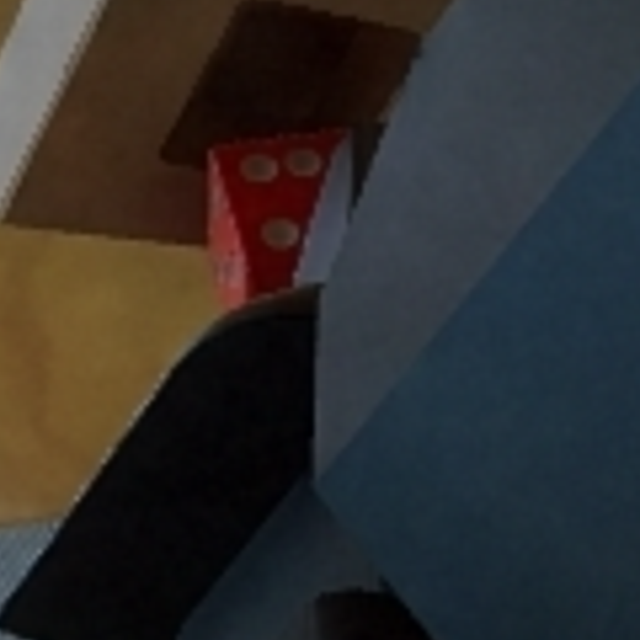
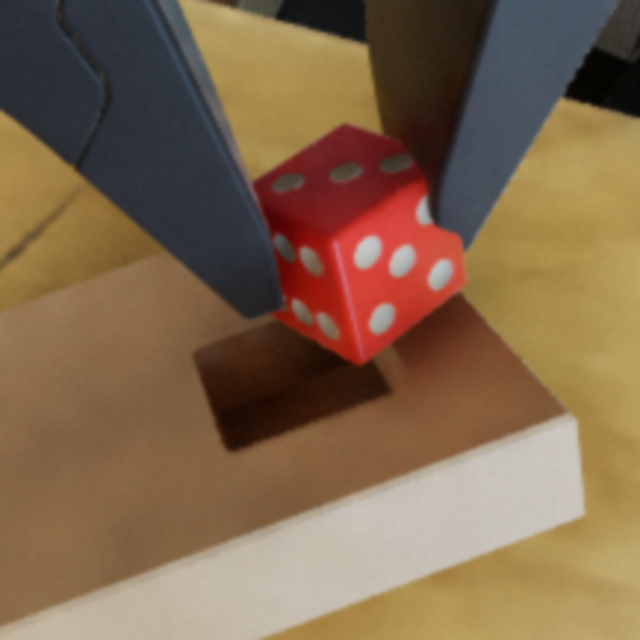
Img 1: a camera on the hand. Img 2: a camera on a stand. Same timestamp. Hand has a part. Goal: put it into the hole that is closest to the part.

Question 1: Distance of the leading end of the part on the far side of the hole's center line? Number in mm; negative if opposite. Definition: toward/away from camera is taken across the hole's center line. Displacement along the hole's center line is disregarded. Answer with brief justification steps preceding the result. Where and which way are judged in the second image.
The second image: leading end at [365, 300], hole at [296, 366]
The first image: leading end at [291, 195], hole at [291, 98]
Let g be the gap along the axis, d the offset away from the second image's camera, and s the offset to the right in the second image
s ≈ 8.1 mm
In the second image it looks 4.5 mm out along the axis: 0.8 g + 0.59 d - 0.03 s = 4.5
In the first image it looks -3.0 mm across the axis (right is positive): 0.62 d - 0.78 s = -3.0
Solving: g = 2.0 mm, d = 5.4 mm
=> 5.4

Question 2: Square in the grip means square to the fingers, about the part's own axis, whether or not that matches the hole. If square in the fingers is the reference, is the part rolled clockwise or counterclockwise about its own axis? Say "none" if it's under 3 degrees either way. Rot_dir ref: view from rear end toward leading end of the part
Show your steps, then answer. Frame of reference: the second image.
Across its leading end, its midline runs from [308, 342] to [419, 260]
Square in the fingers, that would run from [289, 324] to [440, 276]
So it's rolled about 29° counterclockwise
=> counterclockwise

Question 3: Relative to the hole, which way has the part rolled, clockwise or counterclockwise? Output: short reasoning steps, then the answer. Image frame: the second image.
Across its leading end, its midline runs from [308, 342] to [419, 260]
Matched to the hole, that would run from [291, 327] to [438, 273]
So it's rolled about 24° counterclockwise
=> counterclockwise
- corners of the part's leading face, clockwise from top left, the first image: [207, 143], [378, 117], [369, 244], [208, 270]
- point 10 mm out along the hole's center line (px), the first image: [324, 184]
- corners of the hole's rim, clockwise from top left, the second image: [185, 353], [355, 290], [422, 381], [227, 453]
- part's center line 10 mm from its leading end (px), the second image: [347, 216]
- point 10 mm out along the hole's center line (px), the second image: [273, 282]
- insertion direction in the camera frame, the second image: [0.26, 0.79, 0.56]
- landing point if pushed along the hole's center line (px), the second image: [368, 316]
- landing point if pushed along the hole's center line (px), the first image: [285, 179]
